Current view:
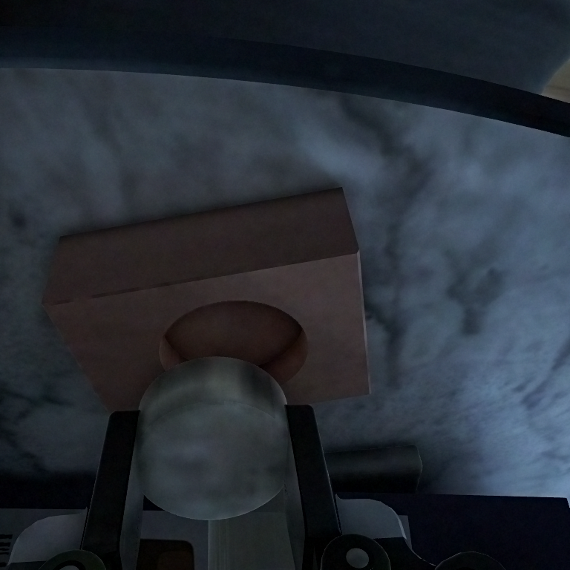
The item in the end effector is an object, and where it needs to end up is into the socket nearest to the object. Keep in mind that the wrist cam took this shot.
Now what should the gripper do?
Swing the object's tail end 14° farther from the camera, pivoting on its leading end. Move the object 5 mm right and 9 mm closer to the camera. Then guide it straight in.
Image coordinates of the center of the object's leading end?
(213, 416)
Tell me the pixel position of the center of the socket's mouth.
(234, 353)
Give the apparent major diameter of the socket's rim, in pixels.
149
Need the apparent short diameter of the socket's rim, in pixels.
97
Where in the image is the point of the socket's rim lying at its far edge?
(234, 398)
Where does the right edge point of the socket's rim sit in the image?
(308, 350)
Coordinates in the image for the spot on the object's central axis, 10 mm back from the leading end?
(214, 445)
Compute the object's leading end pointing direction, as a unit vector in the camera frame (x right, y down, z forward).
[-0.12, -0.49, 0.87]
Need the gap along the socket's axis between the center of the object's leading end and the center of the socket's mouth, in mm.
12
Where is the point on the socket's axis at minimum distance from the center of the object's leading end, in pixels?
(236, 392)
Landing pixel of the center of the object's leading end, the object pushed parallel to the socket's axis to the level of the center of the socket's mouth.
(213, 377)
